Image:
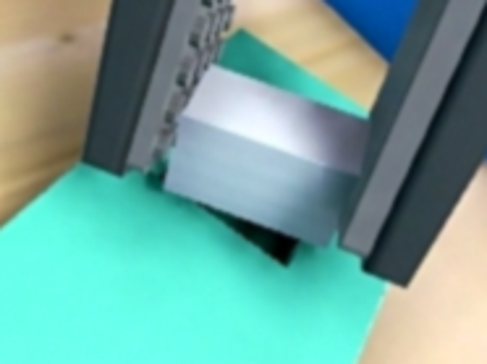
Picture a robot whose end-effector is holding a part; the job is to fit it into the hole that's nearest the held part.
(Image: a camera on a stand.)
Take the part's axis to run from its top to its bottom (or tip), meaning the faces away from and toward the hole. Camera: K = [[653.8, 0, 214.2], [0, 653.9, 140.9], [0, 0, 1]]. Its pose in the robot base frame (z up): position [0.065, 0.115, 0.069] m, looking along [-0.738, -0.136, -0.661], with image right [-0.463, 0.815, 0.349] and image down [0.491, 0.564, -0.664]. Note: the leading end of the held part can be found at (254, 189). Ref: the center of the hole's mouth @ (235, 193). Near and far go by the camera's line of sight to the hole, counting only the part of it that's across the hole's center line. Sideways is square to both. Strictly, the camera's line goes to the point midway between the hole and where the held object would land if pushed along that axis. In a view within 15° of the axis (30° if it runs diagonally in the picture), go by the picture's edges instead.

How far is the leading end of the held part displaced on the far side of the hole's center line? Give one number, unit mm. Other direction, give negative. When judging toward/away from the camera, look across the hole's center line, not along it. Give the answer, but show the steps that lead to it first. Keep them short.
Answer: Bottom at (254, 189), hole at (235, 193)
Gap along the axis ≈ 4.2 mm
Pushed straight in, it lands at (241, 210)
Its miss has a component of 11.6 px closer to the camera
Scale that way ≈ 5.62 px/mm
Offset = 11.6 / 5.62 = 2.1 mm
Final answer: -2.1
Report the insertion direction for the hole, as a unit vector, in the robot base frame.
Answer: [0.00, 0.00, -1.00]
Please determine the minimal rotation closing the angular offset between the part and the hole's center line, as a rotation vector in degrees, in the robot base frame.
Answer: [-8, -3, 0]
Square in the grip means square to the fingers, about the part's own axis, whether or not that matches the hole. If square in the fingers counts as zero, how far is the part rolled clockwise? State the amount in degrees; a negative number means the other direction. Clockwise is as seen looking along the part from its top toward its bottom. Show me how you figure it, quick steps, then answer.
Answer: Across its bottom, its midline runs from (177, 161) to (333, 218)
Square in the fingers, that would run from (177, 159) to (333, 220)
So it's rolled about 1° counterclockwise
Final answer: -1
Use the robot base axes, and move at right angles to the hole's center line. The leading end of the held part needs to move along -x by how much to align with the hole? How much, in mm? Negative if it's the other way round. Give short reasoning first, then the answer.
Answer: Move right ≈ -1.8 mm, along [-0.08, 1.00, 0.00]
Move farther from the camera ≈ 2.1 mm, along [-1.00, -0.08, 0.00]
x: -1.8 × -0.08 + 2.1 × -1.0 = -2.0 mm
Final answer: +2.0
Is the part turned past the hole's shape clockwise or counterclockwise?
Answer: counterclockwise
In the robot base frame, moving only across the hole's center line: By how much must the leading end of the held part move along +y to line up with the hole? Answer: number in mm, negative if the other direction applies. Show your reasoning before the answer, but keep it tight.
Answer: Move right ≈ -1.8 mm, along [-0.08, 1.00, 0.00]
Move farther from the camera ≈ 2.1 mm, along [-1.00, -0.08, 0.00]
y: -1.8 × 1.0 + 2.1 × -0.08 = -2.0 mm
Final answer: -2.0
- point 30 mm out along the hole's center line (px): (350, 3)
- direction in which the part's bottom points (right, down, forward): [-0.20, 0.71, 0.67]
